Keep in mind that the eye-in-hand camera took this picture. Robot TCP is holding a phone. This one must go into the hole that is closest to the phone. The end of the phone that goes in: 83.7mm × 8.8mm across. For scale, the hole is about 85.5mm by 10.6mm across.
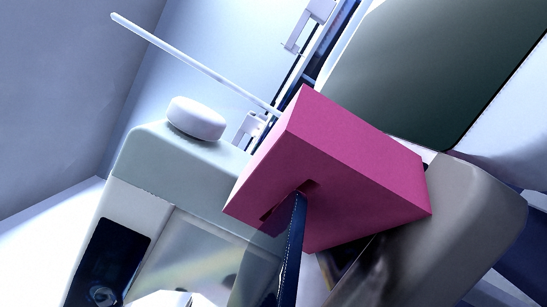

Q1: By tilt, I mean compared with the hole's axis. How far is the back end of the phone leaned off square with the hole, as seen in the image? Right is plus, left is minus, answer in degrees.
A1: 3°
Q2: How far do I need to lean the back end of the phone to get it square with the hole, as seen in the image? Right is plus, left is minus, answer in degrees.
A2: -3°
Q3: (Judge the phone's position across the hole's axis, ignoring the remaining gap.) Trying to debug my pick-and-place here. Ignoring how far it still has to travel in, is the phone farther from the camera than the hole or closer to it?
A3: Farther
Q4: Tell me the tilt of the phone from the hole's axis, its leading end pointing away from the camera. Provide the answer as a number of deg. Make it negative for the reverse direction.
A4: 12
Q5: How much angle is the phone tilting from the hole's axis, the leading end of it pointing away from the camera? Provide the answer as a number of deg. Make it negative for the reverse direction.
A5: 12
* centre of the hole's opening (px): (284, 205)
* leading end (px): (274, 216)
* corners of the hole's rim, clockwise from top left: (257, 219), (308, 178), (323, 186), (267, 224)
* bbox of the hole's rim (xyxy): [257, 178, 323, 224]
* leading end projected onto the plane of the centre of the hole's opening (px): (278, 205)
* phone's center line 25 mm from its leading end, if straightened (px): (264, 249)
